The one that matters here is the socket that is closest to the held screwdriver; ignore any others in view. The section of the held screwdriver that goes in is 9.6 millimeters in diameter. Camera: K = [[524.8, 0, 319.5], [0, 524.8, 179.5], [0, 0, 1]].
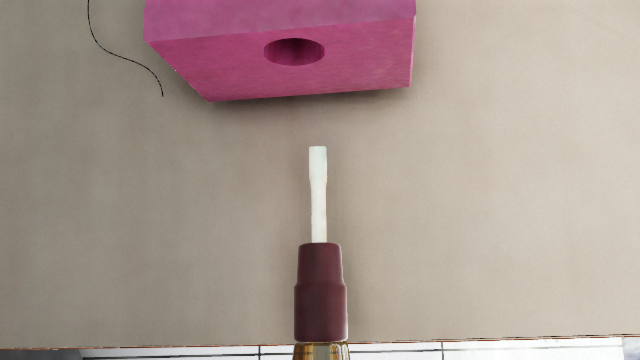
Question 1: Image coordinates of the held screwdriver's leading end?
(317, 146)
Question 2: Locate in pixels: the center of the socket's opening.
(294, 52)
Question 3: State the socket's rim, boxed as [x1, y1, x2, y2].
[262, 37, 325, 65]
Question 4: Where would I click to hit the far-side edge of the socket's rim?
(294, 65)
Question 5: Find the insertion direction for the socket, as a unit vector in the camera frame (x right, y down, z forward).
[-0.02, -0.98, 0.20]
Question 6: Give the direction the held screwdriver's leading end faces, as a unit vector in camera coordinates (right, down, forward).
[-0.02, -0.97, 0.23]
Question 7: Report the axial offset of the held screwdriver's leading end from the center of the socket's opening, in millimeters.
23
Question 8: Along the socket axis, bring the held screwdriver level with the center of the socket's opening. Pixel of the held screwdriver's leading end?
(315, 52)
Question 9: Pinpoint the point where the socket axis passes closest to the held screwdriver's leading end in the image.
(295, 147)
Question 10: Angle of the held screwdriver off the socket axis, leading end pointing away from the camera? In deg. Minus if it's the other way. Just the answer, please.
2.1
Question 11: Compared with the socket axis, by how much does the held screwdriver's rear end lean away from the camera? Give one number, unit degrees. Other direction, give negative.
-2.1
